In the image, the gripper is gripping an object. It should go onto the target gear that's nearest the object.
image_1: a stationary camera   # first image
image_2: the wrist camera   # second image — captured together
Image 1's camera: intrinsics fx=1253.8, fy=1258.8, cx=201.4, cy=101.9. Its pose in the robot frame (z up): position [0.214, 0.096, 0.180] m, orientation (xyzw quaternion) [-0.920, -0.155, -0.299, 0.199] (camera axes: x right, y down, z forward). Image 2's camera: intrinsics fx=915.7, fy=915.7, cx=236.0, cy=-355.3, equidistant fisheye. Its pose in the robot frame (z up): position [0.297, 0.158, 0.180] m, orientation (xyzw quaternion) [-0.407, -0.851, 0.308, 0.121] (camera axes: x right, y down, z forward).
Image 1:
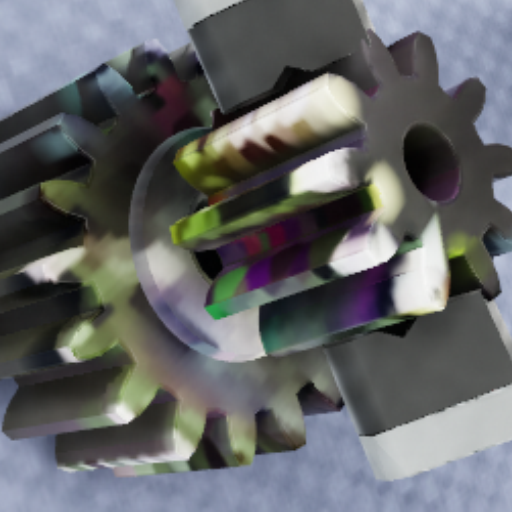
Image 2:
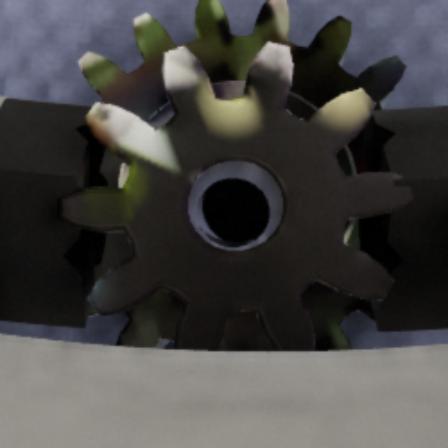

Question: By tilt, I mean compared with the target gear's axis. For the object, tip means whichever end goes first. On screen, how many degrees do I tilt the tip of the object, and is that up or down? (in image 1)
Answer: 3.3°, up
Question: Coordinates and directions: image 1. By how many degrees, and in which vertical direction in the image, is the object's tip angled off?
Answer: 3.3° down
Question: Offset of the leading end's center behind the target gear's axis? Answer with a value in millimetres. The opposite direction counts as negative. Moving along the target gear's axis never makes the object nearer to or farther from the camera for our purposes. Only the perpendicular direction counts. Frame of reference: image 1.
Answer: 2.7
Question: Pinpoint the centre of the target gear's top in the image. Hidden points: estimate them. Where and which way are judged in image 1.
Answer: (236, 238)
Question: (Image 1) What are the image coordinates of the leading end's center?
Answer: (271, 227)
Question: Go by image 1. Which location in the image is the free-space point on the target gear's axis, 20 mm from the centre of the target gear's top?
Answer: (358, 200)
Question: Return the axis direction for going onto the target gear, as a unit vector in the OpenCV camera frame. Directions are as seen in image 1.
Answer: [-0.61, 0.27, 0.74]
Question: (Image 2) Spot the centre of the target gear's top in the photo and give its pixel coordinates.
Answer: (236, 191)
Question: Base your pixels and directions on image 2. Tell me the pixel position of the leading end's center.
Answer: (232, 212)
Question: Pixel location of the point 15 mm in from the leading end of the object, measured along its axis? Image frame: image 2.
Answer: (234, 208)
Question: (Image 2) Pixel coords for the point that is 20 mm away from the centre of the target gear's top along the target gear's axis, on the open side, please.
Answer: (227, 175)
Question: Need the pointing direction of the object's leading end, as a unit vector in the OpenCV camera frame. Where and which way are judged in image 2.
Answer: [-0.01, 0.60, 0.80]
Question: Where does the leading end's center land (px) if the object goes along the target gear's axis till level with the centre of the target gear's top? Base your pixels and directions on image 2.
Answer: (234, 214)
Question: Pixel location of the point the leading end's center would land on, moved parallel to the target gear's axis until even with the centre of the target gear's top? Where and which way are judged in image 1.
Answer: (253, 233)
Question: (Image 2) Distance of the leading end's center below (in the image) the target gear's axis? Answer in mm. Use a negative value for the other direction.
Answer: 2.7
